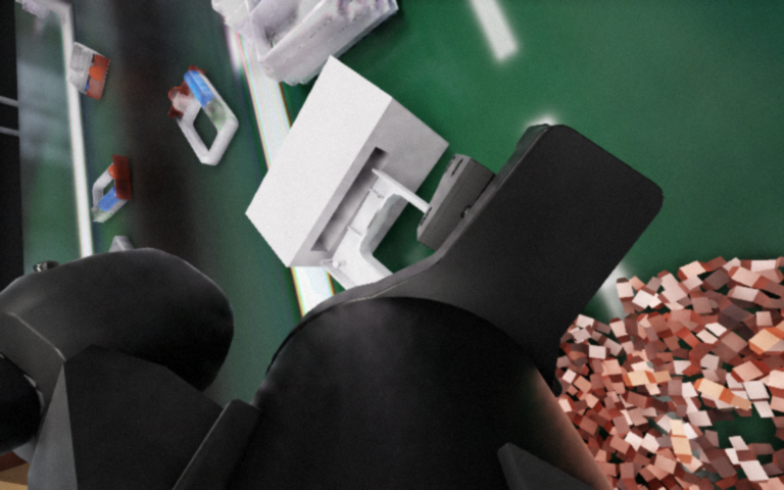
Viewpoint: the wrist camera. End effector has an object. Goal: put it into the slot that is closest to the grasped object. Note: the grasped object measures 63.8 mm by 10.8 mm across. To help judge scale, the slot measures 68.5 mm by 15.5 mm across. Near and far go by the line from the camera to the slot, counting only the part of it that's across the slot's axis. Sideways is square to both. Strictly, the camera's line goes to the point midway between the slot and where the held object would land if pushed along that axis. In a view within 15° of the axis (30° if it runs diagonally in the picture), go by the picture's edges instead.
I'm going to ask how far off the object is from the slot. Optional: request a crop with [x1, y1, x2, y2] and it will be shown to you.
[210, 80, 470, 340]
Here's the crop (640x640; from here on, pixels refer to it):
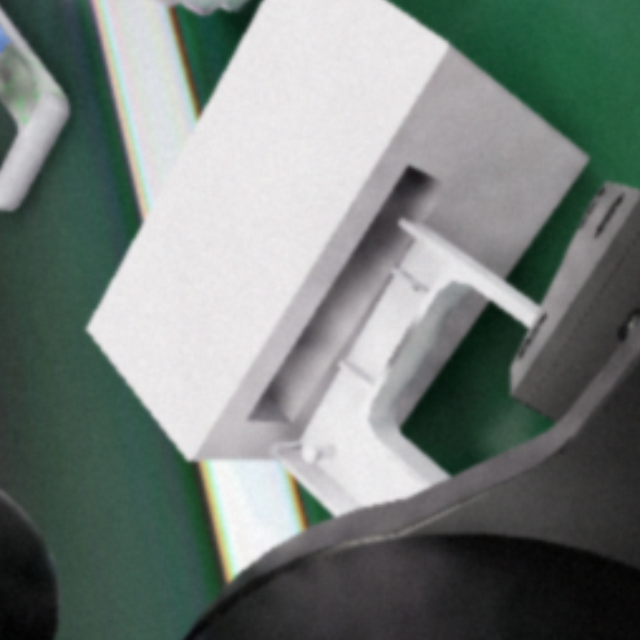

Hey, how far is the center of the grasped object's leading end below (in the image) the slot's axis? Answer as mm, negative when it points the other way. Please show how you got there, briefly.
Leading end at (345, 342), slot at (345, 305)
Gap along the axis ≈ 2.5 mm
Pushed straight in, it lands at (339, 336)
Its miss has a component of 25.9 px toward the bottom of the picture
Scale that way ≈ 4.37 px/mm
Offset = 25.9 / 4.37 = 5.9 mm
Final answer: 5.9

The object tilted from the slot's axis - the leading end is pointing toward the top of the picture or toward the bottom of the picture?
down

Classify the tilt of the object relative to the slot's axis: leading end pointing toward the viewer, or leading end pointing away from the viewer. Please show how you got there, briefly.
If it were straight, the object would be seen about 56° from end-on
It's seen about 60° from end-on
Its tail end leans 60 - 56 = 4° away from the viewer, so its leading end points toward the viewer
Final answer: toward

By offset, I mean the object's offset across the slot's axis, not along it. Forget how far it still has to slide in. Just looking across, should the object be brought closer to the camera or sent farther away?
closer

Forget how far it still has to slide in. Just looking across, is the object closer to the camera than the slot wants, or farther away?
farther away

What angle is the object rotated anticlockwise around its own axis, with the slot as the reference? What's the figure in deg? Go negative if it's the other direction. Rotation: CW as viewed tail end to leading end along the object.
1

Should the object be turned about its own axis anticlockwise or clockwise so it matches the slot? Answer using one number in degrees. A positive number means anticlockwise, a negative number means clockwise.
-1
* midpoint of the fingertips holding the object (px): (496, 460)
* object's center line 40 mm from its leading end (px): (472, 446)
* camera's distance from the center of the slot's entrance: 19.1 cm
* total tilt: 6°
